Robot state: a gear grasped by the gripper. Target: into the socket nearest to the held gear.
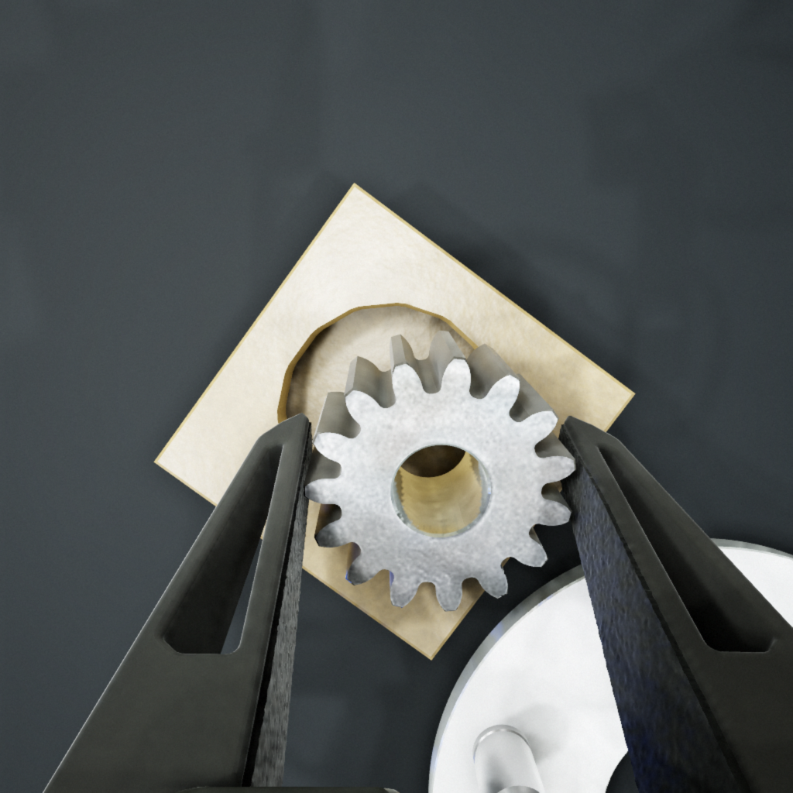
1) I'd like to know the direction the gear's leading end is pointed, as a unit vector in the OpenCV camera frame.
[-0.03, -0.25, 0.97]
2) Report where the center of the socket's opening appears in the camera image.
(389, 415)
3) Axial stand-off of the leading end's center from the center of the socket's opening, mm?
Unclear when looking along the axis: roughly 0 to 9 mm. A side view would help.
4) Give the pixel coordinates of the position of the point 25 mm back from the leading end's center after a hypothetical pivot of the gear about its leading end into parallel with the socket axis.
(436, 463)
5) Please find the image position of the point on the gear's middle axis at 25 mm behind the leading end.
(440, 491)
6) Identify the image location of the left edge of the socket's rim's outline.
(277, 415)
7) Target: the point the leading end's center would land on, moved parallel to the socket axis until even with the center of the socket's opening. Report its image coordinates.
(427, 435)
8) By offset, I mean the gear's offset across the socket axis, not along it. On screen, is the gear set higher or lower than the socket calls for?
lower
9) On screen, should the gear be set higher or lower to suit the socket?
higher
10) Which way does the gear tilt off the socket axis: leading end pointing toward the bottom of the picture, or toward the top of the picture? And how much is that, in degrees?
Up, 10.4°
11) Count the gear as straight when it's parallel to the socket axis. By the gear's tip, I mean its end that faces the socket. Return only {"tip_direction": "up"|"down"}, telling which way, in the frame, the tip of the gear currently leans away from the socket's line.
{"tip_direction": "up"}
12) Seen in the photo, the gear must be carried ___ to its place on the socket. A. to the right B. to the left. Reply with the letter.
B
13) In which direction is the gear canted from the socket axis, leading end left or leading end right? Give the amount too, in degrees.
Left, 1.4°
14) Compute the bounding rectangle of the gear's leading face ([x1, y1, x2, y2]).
[318, 331, 538, 541]
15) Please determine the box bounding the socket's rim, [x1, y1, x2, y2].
[277, 302, 499, 523]
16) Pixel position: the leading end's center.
(428, 440)
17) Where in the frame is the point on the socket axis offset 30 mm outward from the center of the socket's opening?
(387, 435)
